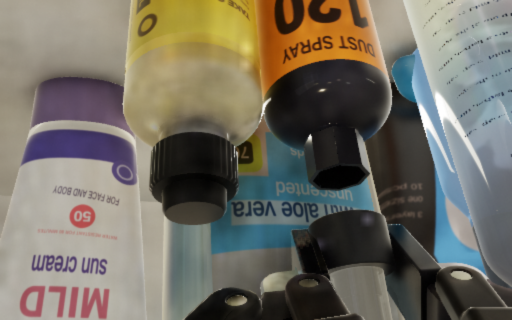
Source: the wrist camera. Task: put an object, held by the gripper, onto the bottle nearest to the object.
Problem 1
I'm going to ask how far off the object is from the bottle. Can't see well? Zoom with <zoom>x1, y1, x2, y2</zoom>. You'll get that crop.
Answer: <zoom>240, 90, 470, 320</zoom>
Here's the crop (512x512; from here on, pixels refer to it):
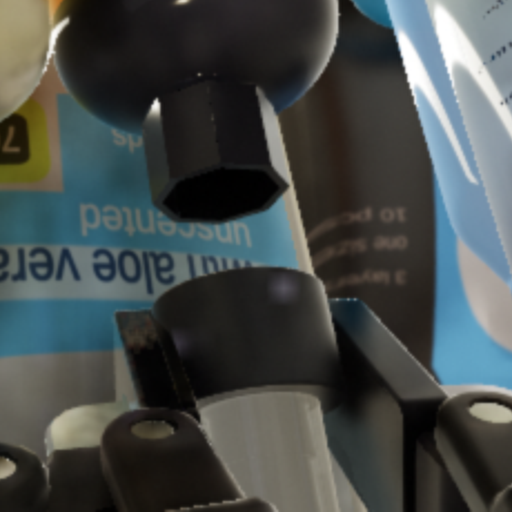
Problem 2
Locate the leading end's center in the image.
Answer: [235, 298]
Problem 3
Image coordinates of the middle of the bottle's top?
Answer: [220, 195]
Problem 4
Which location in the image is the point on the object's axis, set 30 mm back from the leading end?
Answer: [273, 502]
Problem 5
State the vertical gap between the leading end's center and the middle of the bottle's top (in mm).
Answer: 14.2 mm
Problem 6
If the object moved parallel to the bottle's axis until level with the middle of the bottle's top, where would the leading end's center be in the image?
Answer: [221, 214]
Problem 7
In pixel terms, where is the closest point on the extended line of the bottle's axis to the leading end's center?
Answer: [236, 281]
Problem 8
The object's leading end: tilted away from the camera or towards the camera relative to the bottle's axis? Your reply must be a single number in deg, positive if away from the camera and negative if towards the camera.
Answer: 0
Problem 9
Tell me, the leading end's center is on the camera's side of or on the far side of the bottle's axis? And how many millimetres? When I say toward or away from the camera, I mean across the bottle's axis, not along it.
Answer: Far side, 6.8 mm
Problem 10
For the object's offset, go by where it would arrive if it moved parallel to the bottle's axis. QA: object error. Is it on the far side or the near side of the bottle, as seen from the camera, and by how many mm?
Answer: Far side, 6.8 mm
